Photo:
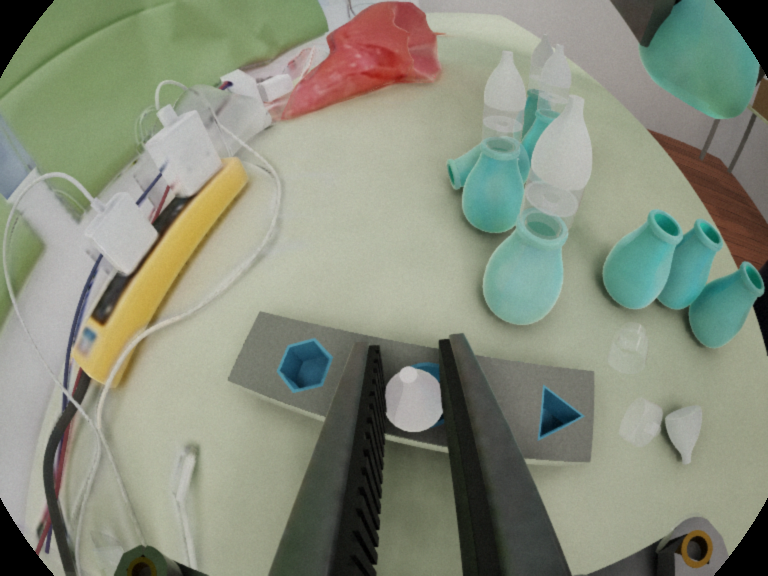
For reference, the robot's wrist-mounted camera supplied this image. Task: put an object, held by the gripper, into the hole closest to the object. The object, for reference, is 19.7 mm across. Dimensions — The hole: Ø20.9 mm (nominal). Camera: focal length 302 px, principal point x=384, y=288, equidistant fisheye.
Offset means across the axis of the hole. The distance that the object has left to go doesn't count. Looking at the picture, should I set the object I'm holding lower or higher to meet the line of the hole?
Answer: higher
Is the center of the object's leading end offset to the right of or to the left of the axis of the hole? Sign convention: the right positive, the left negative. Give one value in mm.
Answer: -4.0
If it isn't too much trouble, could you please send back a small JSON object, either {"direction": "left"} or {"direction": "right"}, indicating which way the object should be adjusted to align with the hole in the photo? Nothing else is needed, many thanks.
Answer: {"direction": "right"}
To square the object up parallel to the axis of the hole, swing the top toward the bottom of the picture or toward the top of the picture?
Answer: Down
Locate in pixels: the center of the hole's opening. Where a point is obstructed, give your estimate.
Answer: x=426, y=394
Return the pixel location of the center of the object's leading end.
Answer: x=414, y=404
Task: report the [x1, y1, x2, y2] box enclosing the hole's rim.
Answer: [395, 365, 456, 424]
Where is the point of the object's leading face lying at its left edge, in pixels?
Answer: x=384, y=405
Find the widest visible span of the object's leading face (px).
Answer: 60
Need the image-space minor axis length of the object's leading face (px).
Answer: 55
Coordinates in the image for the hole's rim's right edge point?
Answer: x=456, y=392
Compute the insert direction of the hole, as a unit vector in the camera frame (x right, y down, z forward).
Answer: [0.13, 0.57, 0.81]
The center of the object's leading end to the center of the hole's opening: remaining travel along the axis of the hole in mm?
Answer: Can't tell exactly from nearly end-on: about 0 to 6 mm. A look from the side would help.
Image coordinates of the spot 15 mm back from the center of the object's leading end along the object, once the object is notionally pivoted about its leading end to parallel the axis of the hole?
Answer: x=412, y=392
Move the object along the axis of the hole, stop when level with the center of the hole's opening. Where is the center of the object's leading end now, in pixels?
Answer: x=414, y=405
